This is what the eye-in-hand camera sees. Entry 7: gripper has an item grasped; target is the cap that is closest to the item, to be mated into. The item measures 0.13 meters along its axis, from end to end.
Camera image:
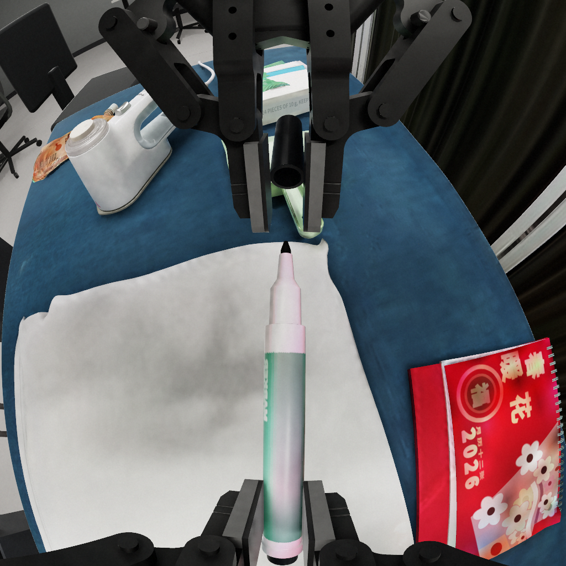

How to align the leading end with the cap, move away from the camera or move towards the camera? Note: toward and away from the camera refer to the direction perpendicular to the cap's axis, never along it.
towards

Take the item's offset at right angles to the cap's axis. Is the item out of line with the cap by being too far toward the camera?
No
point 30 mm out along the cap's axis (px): (285,232)

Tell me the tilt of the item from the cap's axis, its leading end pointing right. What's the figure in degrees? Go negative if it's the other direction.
-1

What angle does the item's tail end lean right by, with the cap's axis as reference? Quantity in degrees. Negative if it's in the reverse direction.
+1
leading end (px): (285,241)
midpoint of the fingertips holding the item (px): (282,511)
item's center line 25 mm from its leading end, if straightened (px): (284,300)
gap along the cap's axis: 31 mm

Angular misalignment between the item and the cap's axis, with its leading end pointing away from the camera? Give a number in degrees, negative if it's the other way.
-7

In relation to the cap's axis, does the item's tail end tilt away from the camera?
yes
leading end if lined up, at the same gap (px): (285,234)
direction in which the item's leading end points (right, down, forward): [0.01, -0.95, 0.30]
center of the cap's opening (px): (287,177)
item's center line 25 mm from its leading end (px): (285,302)
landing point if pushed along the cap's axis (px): (287,185)
